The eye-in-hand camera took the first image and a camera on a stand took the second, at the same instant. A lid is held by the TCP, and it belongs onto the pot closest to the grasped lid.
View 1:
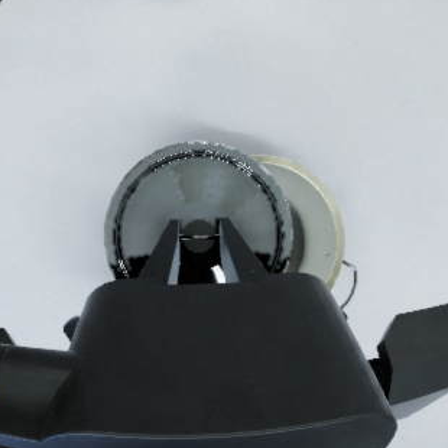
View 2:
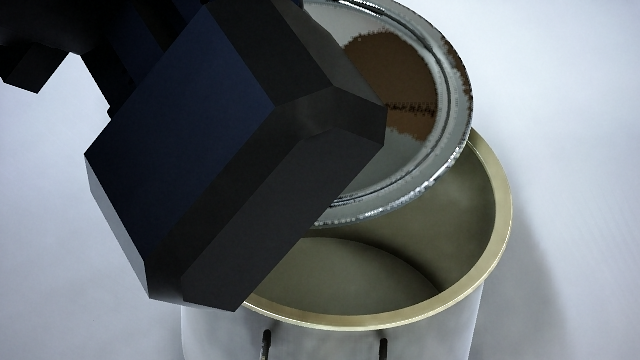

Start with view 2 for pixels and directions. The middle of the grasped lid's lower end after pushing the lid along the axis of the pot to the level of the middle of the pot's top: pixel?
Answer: (300, 110)
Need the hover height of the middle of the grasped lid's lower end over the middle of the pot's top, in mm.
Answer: 5
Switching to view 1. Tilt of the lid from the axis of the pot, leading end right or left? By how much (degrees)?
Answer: 2° left
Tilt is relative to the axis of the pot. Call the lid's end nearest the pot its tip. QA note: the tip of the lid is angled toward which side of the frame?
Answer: Left
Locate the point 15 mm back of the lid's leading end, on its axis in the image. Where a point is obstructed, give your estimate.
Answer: (199, 237)
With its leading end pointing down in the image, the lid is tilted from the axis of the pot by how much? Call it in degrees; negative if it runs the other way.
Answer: -3
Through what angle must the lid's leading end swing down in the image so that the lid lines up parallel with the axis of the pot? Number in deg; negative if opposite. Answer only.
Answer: +3
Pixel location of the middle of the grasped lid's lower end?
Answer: (198, 236)
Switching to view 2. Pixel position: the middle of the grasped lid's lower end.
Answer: (301, 98)
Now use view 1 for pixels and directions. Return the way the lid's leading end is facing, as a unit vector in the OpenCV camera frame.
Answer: [0.05, 0.09, 0.99]
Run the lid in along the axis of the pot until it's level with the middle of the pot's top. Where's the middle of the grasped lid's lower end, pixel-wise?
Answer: (198, 236)
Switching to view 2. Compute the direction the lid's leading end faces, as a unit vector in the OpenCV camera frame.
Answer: [-0.02, 0.66, 0.75]
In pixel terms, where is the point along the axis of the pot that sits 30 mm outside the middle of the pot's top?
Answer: (346, 111)
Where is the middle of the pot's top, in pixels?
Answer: (338, 190)
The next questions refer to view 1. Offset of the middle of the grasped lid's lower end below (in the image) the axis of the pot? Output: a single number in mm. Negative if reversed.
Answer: -5
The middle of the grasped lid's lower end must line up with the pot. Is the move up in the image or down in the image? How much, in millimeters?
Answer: 5 mm down
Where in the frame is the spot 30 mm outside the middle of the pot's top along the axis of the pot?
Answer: (272, 243)
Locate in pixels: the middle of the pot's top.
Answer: (261, 243)
